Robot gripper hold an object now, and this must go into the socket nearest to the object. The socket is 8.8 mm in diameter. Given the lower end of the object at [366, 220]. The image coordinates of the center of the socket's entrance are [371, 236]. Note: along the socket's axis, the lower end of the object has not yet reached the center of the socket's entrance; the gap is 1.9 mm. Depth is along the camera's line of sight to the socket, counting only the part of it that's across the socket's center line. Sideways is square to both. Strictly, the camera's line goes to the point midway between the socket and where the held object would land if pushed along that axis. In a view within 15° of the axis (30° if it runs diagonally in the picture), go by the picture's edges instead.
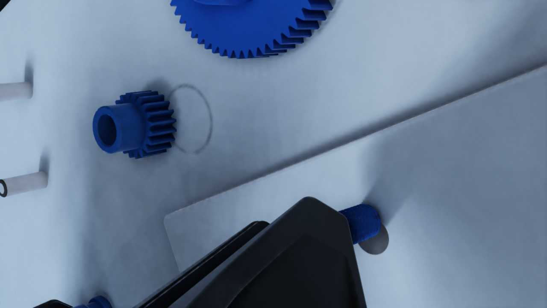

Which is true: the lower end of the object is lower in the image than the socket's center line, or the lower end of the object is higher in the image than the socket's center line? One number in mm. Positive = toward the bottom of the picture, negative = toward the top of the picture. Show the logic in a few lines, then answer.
Leading end at [366, 220], socket at [371, 236]
Gap along the axis ≈ 1.9 mm
Pushed straight in, it lands at [370, 218]
Its miss has a component of 16.4 px toward the top of the picture
Scale that way ≈ 4.22 px/mm
Offset = 16.4 / 4.22 = 3.9 mm
So: -3.9
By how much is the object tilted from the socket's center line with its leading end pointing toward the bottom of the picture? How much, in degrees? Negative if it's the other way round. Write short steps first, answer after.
Leading end at [366, 220]
10 mm back along its center line: [342, 229]
If it were straight, that would be at [343, 231]
The difference has a component of 2.4 px toward the top of the picture
At about 4.5 px/mm, that's 2.4 / 4.5 = 0.5 mm
Its rear end leans asin(0.5 / 10) = 3° that way, so its leading end points toward the bottom of the picture
So: 3
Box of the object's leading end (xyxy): [351, 203, 381, 237]
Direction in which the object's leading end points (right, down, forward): [0.65, -0.11, 0.75]
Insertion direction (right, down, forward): [0.63, -0.16, 0.76]
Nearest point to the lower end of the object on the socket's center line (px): [367, 238]
